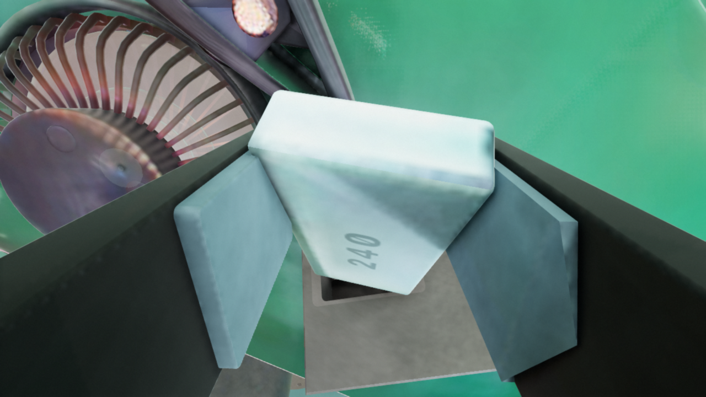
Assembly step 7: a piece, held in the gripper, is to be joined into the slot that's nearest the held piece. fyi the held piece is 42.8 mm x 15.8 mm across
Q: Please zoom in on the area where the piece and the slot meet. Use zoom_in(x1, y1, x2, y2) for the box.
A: zoom_in(230, 137, 490, 397)
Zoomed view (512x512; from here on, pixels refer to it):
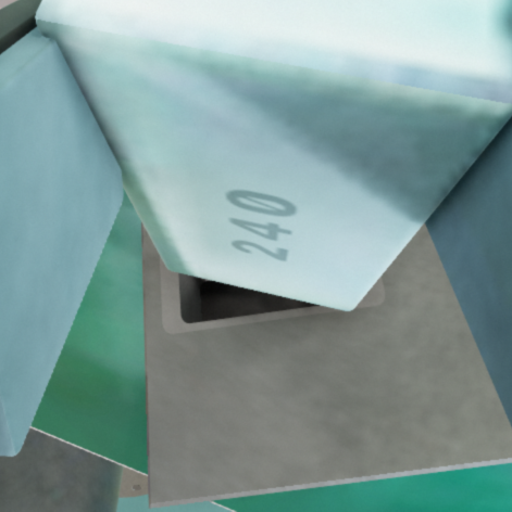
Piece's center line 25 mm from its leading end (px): (266, 222)

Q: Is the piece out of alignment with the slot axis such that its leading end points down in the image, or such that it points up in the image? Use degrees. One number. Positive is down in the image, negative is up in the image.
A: -0.5

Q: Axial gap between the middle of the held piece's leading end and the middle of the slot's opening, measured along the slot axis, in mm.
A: Can't tell exactly when looking along the axis: roughly 8 to 24 mm. A look from the side would help.
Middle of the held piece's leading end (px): (264, 258)
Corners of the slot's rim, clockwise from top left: (177, 252), (350, 227), (366, 298), (181, 324)
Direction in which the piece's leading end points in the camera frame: [0.02, 0.48, 0.88]
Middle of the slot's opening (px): (268, 274)

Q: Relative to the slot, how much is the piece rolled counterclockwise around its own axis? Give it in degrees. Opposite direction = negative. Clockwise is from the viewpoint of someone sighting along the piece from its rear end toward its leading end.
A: -19.4

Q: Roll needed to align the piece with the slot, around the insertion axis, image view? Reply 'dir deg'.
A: ccw 19.4
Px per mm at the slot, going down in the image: 4.0
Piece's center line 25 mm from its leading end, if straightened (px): (254, 222)

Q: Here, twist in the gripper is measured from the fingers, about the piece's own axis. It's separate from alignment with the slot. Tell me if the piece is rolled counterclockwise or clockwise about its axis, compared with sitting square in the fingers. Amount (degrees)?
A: 11.0° clockwise
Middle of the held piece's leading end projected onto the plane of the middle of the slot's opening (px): (268, 273)
